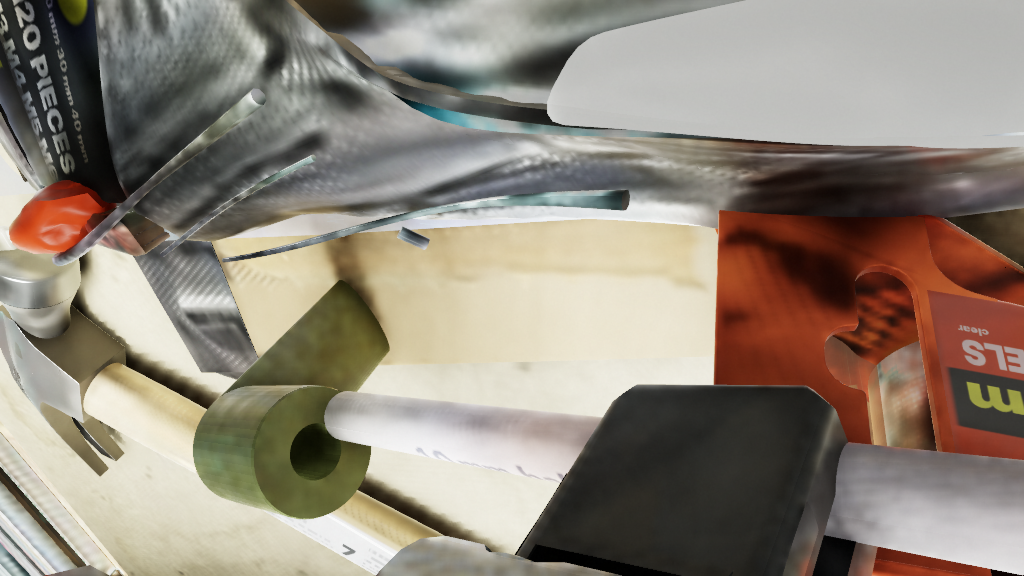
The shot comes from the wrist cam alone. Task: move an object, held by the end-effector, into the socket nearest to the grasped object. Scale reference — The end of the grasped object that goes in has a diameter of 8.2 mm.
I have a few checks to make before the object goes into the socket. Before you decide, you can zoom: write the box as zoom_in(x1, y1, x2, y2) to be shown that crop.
zoom_in(230, 300, 470, 540)
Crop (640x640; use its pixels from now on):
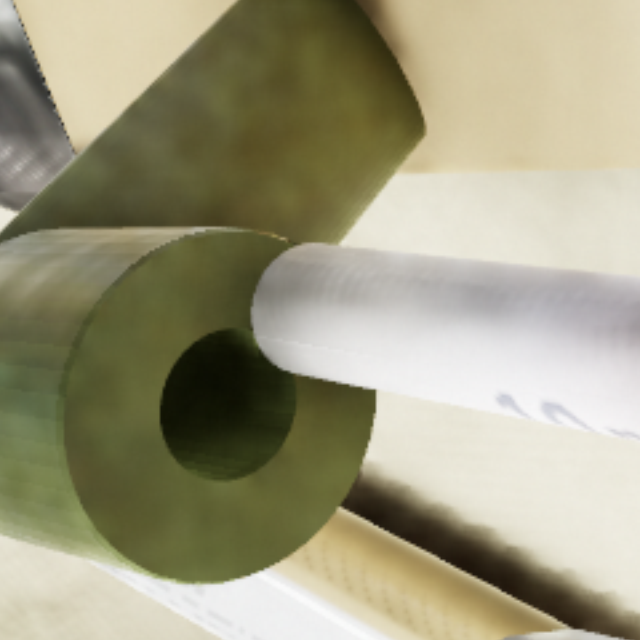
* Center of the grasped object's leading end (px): (305, 307)
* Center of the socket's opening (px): (230, 404)
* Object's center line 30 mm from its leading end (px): (610, 352)
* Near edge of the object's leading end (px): (248, 301)
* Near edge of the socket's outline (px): (160, 399)
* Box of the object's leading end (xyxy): [247, 242, 360, 372]
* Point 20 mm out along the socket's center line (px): (401, 426)
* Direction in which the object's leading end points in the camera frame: [-0.70, 0.05, 0.71]
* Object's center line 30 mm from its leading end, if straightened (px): (607, 323)
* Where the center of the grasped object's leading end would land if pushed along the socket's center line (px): (245, 304)
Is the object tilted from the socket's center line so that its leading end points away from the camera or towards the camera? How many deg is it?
Towards, 1°
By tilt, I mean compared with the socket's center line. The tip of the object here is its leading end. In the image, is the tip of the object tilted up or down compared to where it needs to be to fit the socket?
up
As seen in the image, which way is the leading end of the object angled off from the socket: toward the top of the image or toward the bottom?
top
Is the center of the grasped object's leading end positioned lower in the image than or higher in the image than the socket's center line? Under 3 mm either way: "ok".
Higher
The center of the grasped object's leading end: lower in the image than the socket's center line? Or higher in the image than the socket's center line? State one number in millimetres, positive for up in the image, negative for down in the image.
7
